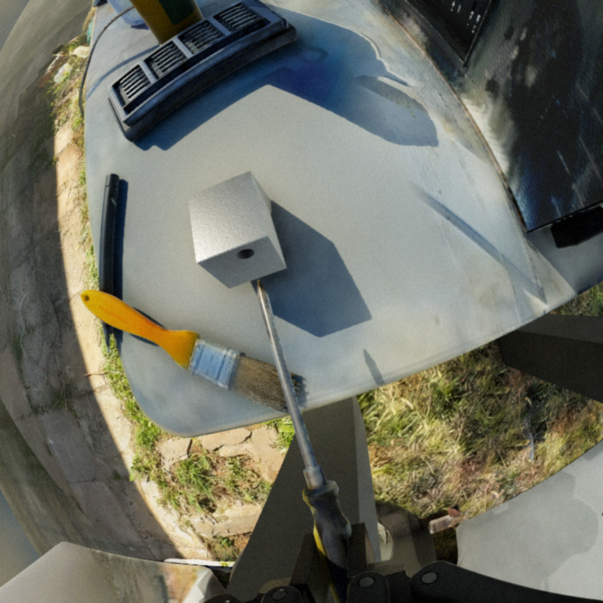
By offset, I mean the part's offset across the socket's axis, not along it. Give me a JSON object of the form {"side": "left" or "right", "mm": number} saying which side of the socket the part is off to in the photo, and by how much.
{"side": "right", "mm": 3.1}
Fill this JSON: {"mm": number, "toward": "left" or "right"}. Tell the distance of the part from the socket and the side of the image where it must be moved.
{"mm": 3.1, "toward": "left"}
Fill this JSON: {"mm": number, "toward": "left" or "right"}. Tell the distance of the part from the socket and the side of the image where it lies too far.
{"mm": 3.1, "toward": "right"}
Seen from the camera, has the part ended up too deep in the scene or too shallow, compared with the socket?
Too shallow
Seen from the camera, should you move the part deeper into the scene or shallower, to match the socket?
Deeper
